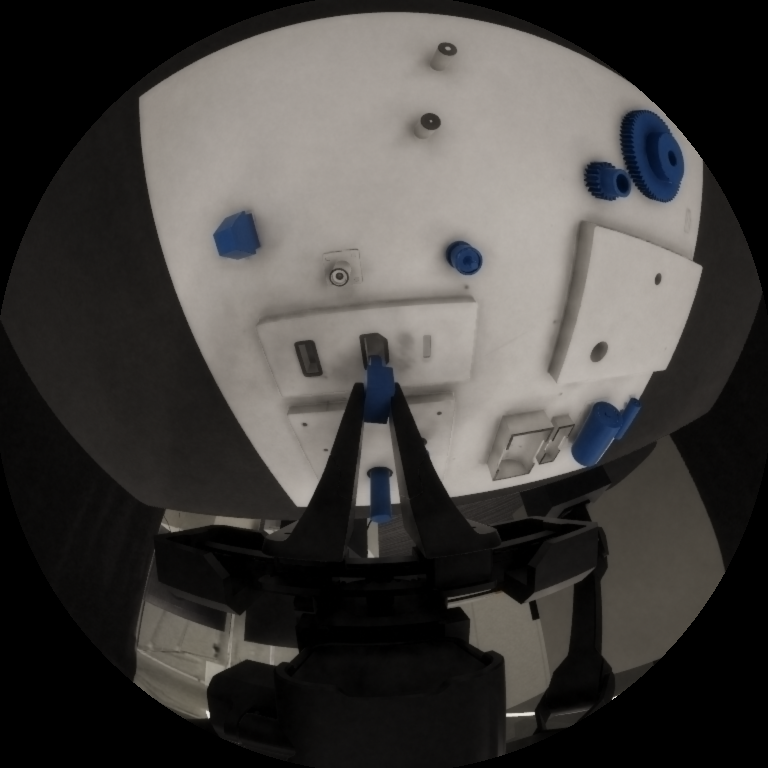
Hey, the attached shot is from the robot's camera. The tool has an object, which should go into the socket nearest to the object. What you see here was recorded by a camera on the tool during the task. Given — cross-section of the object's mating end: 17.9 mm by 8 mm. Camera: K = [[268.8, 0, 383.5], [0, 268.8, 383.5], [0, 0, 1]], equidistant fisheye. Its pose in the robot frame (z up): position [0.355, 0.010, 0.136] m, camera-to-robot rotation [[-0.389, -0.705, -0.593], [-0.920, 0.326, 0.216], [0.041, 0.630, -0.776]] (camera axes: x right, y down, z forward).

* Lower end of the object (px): (375, 370)
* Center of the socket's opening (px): (375, 352)
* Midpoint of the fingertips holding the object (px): (373, 386)
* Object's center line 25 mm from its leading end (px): (377, 403)
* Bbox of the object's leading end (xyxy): [366, 355, 385, 383]
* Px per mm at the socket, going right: 1.9
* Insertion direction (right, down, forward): [-0.04, -0.63, 0.78]
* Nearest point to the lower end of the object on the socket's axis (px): (375, 361)
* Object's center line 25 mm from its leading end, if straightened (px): (376, 403)
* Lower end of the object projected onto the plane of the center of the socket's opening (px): (375, 361)

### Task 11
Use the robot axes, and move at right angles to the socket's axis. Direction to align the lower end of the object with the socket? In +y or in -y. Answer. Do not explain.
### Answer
-y

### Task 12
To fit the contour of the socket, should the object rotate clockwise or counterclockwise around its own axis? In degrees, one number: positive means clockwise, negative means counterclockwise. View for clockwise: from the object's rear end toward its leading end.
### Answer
-16

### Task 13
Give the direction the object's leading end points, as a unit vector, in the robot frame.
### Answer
[0.00, 0.01, -1.00]

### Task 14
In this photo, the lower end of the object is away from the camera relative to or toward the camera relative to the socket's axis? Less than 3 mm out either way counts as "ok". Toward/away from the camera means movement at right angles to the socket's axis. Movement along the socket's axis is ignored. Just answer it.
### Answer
Away

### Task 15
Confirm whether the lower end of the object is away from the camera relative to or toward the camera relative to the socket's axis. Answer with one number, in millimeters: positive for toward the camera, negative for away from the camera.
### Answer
-5.9

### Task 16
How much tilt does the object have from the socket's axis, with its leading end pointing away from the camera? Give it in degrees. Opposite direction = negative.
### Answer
0

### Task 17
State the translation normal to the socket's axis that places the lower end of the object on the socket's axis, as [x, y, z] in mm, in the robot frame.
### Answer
[5.5, -2.2, 0.0]

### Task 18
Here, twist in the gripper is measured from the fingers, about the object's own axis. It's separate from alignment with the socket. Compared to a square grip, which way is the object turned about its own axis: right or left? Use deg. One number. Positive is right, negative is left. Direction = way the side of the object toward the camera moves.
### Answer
9
